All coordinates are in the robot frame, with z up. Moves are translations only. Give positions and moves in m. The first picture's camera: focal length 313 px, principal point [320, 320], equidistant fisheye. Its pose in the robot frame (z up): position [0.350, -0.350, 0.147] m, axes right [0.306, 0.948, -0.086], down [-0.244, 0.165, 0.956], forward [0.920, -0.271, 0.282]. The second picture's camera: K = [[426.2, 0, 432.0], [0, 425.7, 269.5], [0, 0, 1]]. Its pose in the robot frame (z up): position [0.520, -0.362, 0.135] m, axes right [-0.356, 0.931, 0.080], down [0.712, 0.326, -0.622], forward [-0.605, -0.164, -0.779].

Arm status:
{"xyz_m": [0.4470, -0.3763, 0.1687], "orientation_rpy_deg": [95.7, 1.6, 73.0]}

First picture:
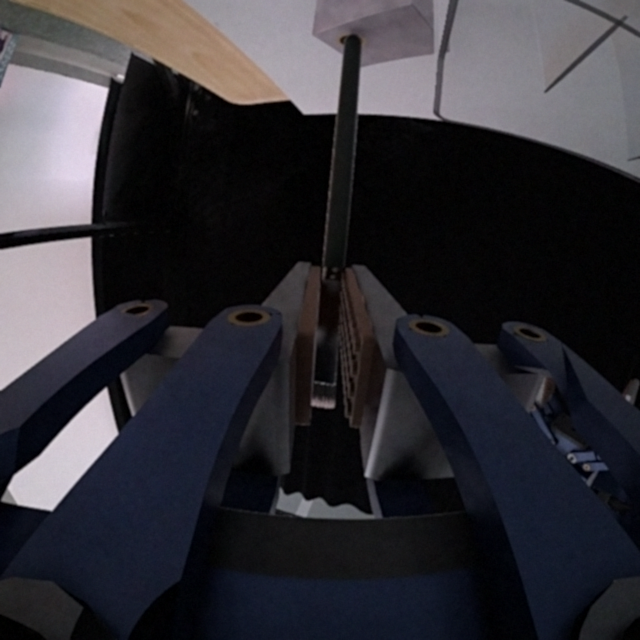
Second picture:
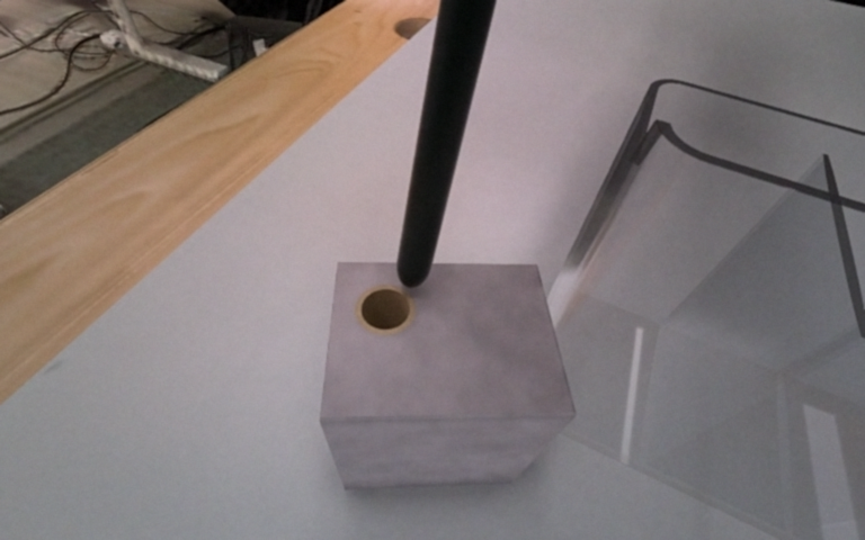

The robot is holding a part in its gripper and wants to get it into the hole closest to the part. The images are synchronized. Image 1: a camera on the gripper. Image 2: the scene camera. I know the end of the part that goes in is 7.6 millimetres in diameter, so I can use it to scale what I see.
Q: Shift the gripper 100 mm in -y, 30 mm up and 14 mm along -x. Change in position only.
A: [-0.0140, -0.1000, 0.0300]
